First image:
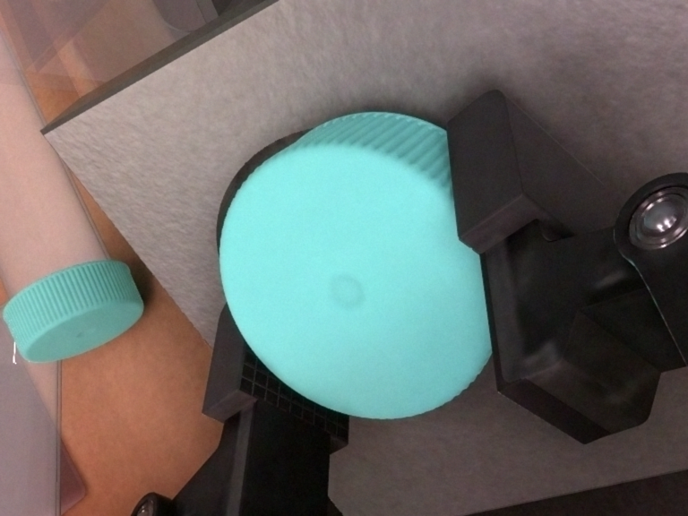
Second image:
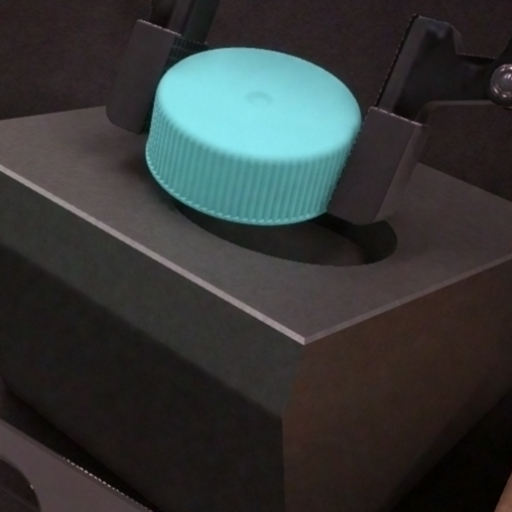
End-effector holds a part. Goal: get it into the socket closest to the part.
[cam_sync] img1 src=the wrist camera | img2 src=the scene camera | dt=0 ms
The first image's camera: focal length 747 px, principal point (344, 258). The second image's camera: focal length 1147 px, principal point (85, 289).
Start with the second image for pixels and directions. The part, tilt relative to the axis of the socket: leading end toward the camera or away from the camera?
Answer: Away

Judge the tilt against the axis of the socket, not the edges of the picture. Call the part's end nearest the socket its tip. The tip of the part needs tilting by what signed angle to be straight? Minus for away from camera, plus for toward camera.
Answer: +16°

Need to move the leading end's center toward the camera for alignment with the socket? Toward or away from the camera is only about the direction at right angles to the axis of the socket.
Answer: Yes

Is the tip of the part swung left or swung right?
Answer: It's swung right.

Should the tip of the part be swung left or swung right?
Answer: It should be swung left.

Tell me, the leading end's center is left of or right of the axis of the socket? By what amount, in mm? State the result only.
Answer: Left, 8.1 mm

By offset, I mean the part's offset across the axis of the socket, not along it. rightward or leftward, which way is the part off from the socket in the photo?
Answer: leftward
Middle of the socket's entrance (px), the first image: (355, 259)
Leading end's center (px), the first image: (385, 250)
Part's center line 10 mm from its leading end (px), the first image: (355, 282)
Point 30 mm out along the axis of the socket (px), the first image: (309, 415)
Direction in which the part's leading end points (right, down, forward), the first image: [0.40, -0.37, 0.84]
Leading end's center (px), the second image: (247, 161)
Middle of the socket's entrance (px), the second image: (282, 212)
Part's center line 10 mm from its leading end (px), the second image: (257, 112)
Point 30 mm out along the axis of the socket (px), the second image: (329, 44)
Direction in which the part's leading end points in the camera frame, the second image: [-0.07, 0.74, 0.67]
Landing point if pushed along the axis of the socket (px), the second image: (237, 198)
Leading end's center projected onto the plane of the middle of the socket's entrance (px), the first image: (392, 222)

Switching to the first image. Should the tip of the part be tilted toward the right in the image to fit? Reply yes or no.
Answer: no

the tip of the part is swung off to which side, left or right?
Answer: right
